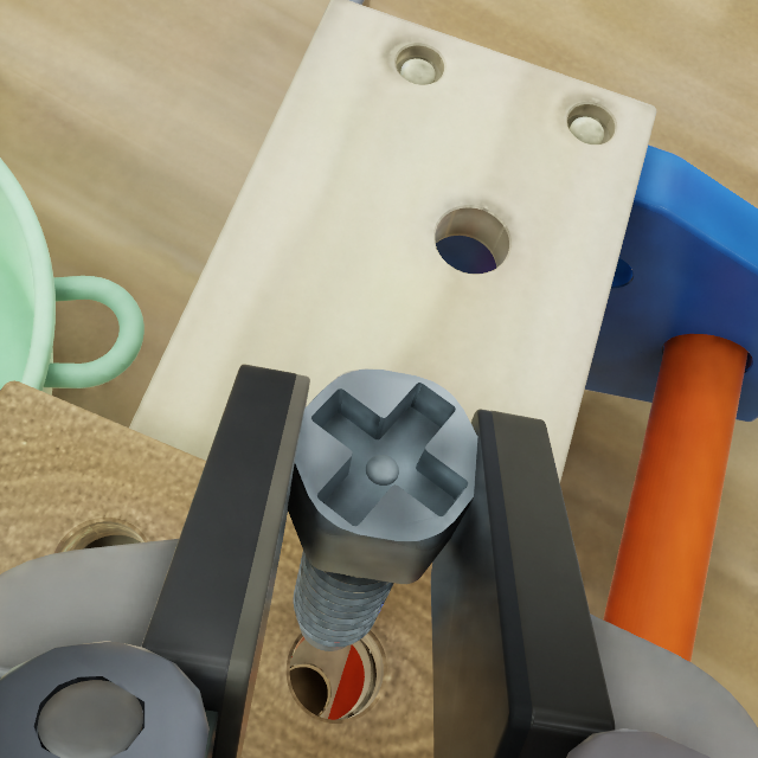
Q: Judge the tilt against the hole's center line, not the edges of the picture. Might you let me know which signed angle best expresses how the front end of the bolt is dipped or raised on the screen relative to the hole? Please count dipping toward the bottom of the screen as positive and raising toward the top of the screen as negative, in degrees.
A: +9.8°

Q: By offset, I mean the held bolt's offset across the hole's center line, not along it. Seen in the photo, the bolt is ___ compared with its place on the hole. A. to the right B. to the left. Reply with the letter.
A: B

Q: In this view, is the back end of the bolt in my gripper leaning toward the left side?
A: No

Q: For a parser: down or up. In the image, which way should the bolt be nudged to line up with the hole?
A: down
